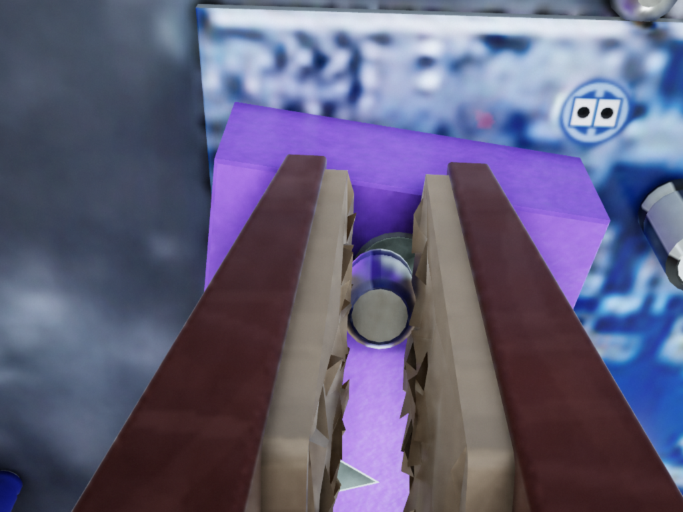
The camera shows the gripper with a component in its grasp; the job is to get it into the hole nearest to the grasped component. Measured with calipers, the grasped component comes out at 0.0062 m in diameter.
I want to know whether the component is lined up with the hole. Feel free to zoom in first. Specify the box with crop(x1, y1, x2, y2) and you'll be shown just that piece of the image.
crop(250, 160, 510, 420)
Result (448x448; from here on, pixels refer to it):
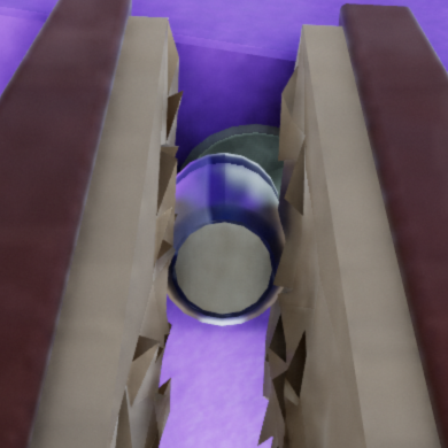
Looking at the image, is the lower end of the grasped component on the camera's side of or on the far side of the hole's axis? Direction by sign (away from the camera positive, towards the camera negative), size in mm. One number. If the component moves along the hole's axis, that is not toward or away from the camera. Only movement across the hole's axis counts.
0
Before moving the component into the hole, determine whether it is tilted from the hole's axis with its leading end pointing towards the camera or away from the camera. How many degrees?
20° away
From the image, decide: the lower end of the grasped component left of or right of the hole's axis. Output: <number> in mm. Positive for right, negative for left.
-2
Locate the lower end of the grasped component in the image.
(222, 204)
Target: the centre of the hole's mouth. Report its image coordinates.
(252, 187)
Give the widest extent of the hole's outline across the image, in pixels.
132
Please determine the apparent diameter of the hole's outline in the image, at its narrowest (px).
107
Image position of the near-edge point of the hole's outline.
(251, 132)
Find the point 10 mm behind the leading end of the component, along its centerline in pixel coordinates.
(223, 262)
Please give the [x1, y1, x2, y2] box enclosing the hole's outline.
[187, 132, 318, 240]
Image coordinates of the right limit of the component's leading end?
(279, 203)
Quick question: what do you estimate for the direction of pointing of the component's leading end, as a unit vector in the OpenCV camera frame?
[0.05, -0.25, 0.97]
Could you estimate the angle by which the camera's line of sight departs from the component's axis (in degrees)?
16
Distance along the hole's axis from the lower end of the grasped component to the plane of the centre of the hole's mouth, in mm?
1 mm
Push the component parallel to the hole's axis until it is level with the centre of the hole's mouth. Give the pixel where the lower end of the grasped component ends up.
(222, 191)
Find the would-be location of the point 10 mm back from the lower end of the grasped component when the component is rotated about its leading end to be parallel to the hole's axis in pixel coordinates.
(224, 323)
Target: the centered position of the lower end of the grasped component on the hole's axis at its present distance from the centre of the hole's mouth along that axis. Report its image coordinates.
(253, 201)
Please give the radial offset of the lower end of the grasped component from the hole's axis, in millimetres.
2
